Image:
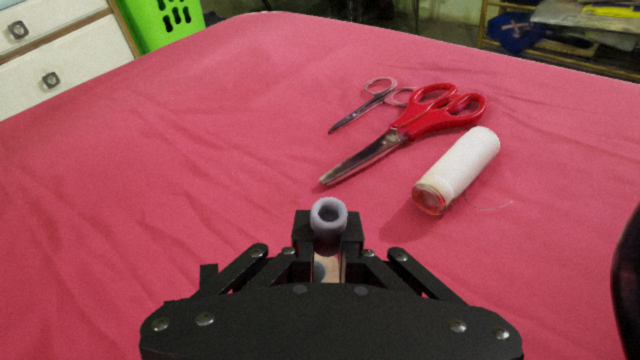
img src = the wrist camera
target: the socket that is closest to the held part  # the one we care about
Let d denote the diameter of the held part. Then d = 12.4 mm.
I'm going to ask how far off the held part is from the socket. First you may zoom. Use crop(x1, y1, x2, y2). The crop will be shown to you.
crop(240, 160, 420, 340)
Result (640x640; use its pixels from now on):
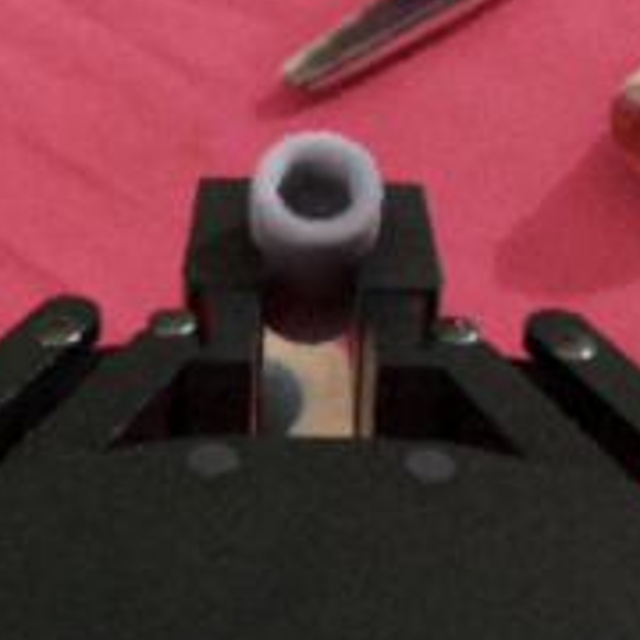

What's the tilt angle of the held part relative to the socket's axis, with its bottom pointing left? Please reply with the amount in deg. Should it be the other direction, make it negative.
5

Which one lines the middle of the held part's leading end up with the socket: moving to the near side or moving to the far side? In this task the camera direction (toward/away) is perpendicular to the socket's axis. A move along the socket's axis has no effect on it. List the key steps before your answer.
Bottom at [308, 293], socket at [245, 403]
Gap along the axis ≈ 18.0 mm
Pushed straight in, it lands at [328, 400]
Its miss has a component of 14.3 px to the near side
Scale that way ≈ 6.92 px/mm
Offset = 14.3 / 6.92 = 2.1 mm
Answer: far side

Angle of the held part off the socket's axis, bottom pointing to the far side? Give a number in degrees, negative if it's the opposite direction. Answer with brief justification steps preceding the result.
Bottom at [308, 293]
20 mm back along its center line: [315, 208]
If it were straight, that would be at [282, 156]
The difference has a component of 48.2 px to the near side
At about 7.07 px/mm, that's 48.2 / 7.07 = 6.8 mm
Its upper end leans asin(6.8 / 20) = 20° that way, so its bottom points to the far side
Answer: 20

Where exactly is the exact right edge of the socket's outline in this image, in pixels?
[302, 391]

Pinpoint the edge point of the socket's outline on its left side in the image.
[187, 416]

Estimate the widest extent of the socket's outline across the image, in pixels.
116 px

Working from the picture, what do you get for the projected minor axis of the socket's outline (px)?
91 px

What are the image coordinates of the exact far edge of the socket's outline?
[237, 359]

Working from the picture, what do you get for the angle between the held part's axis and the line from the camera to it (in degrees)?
24°

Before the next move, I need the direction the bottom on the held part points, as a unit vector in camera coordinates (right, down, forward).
[-0.02, 0.53, 0.85]
